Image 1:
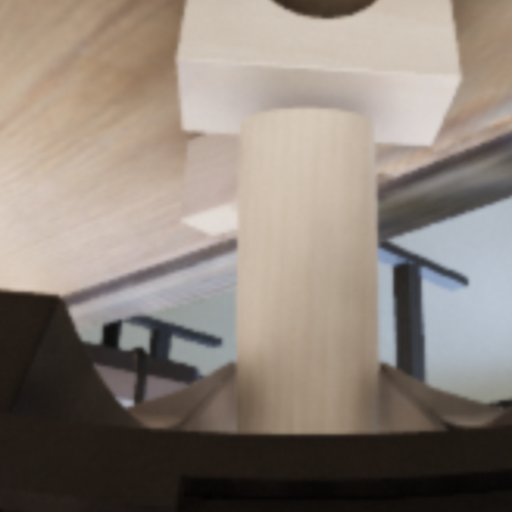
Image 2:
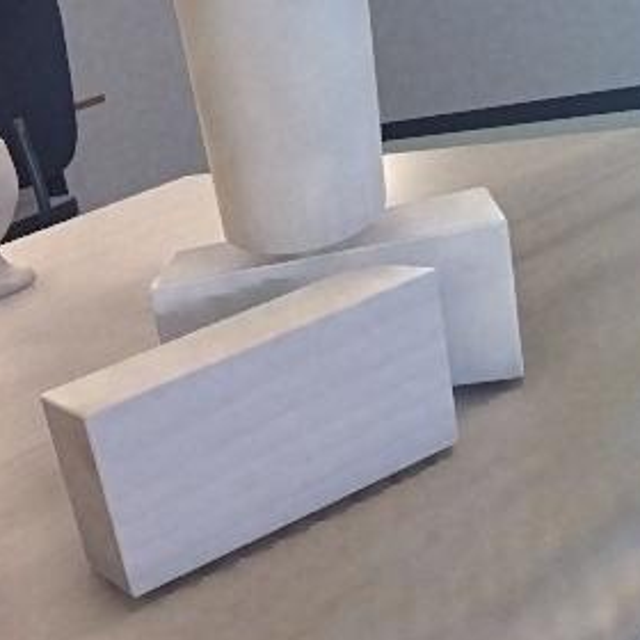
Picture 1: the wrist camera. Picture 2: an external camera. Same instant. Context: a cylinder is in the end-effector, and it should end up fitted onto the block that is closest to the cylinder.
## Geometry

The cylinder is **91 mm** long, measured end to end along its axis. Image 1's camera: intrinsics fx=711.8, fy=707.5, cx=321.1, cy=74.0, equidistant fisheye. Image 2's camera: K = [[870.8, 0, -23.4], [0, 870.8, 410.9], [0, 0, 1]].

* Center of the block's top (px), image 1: (314,107)
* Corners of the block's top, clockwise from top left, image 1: (174,59), (463,79), (432,147), (182,132)
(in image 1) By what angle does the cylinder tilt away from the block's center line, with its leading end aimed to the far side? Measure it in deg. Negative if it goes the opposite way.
-16.5
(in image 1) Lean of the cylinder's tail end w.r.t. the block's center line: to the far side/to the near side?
Far side
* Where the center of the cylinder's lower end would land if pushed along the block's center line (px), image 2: (306,238)
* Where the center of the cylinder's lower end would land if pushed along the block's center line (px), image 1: (307,107)
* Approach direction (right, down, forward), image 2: [0.29, 0.91, 0.31]
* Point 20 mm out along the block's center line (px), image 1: (313,185)
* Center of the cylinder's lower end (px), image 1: (307,126)
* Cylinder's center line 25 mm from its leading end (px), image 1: (307,238)
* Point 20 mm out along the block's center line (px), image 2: (297,134)
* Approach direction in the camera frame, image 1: [0.01, -0.81, 0.59]
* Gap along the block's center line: 5.2 mm
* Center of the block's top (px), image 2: (315,237)
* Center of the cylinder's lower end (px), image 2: (302,213)
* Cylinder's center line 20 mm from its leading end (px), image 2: (286,115)
